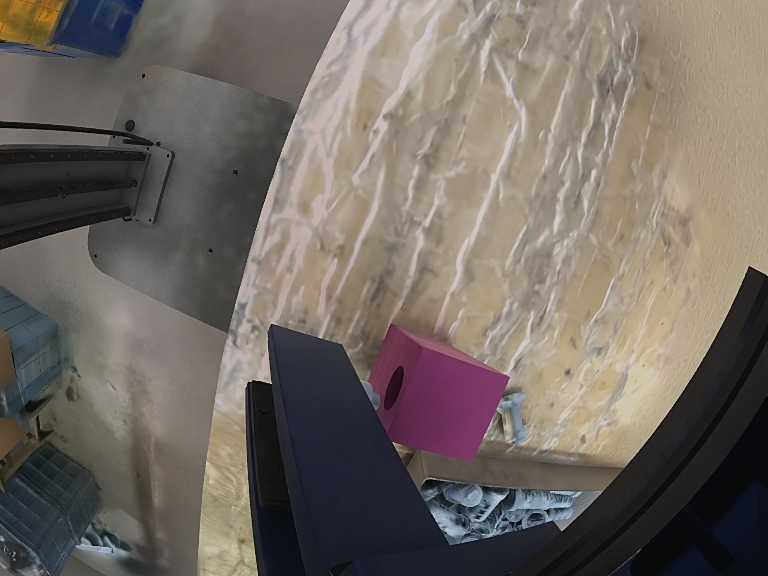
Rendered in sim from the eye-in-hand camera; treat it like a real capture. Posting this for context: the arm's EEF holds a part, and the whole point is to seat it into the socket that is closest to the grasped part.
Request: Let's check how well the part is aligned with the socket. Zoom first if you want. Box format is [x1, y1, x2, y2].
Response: [300, 330, 470, 500]
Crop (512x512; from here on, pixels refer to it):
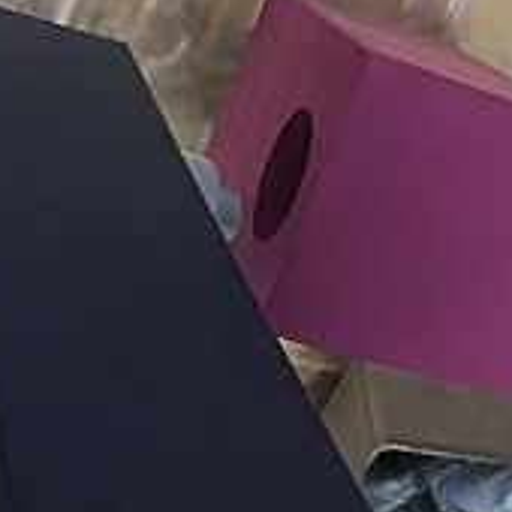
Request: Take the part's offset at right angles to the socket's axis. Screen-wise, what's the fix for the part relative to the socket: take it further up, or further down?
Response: Take it further up on the screen.
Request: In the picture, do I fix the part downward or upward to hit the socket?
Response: Fix it upward in the picture.
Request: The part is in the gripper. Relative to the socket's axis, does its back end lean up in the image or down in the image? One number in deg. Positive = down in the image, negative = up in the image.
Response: 1
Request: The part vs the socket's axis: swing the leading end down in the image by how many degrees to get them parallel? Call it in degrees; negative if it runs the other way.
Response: 1
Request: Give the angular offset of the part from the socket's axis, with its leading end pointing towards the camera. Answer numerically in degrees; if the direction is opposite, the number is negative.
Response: -8
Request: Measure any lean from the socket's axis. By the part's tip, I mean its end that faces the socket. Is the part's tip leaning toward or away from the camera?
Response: It's leaning away from the camera.
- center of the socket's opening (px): (281, 175)
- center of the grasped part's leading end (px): (227, 225)
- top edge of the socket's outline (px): (304, 107)
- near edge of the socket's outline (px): (302, 179)
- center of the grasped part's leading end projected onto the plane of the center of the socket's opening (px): (257, 235)
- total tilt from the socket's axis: 8 degrees
